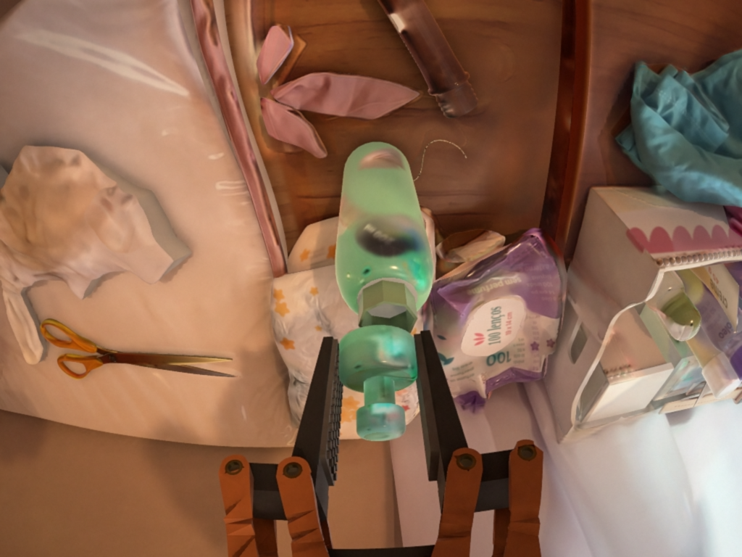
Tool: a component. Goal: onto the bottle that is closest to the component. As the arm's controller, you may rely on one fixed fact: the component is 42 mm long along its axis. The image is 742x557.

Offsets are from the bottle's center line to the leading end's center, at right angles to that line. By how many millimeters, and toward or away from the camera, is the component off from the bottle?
1.5 mm toward the camera.

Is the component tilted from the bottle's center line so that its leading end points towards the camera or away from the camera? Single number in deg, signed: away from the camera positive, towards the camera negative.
-10

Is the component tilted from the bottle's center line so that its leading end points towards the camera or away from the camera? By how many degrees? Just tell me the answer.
Towards, 10 deg
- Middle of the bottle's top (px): (387, 322)
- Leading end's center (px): (377, 344)
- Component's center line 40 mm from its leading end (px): (381, 431)
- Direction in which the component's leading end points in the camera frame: [-0.03, -0.78, 0.62]
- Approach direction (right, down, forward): [-0.02, -0.66, 0.76]
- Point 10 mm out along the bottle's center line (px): (389, 338)
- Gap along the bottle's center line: 14.2 mm
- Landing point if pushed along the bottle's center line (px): (376, 320)
